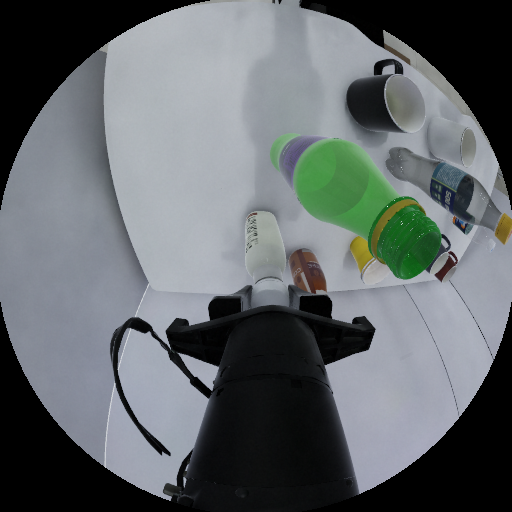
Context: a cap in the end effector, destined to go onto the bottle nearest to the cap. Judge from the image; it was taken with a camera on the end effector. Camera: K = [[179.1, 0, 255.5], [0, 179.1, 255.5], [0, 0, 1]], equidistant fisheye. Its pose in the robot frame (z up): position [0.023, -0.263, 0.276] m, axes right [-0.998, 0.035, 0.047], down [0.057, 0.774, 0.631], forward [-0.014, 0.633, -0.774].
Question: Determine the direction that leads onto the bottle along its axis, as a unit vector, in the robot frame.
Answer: [0.00, 0.00, -1.00]
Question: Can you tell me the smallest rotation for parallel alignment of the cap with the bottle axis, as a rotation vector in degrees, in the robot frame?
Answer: [-15, -6, 0]
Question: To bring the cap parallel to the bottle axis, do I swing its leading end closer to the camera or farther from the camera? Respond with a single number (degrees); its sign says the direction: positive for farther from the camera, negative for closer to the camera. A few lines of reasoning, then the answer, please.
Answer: If it were straight, the cap would be seen about 52° from end-on
It's seen about 36° from end-on
Its rear end leans 52 - 36 = 16° closer to the camera, so its leading end points farther from the camera
Answer: -16
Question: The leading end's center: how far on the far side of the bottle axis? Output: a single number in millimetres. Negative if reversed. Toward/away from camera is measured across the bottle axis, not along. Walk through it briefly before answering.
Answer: Leading end at (270,294), bottle at (269,286)
Gap along the axis ≈ 13.5 mm
Pushed straight on, it lands at (268,284)
Its miss has a component of 2.2 px closer to the camera
Scale that way ≈ 0.59 px/mm
Offset = 2.2 / 0.59 = 3.7 mm
Answer: -3.7
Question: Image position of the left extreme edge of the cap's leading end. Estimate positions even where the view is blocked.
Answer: (251,295)
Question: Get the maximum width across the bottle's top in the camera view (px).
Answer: 30 px
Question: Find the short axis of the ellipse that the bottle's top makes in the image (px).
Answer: 19 px
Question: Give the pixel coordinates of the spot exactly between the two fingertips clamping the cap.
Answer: (270,294)
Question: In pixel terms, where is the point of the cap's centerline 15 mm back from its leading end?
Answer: (270,303)
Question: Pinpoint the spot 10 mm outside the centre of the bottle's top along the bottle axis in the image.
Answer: (269,293)
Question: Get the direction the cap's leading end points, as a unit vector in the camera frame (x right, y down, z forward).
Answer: [0.06, -0.41, 0.91]
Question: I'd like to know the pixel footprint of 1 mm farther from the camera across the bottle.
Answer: 0.6
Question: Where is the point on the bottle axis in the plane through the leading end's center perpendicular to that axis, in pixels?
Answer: (270,296)
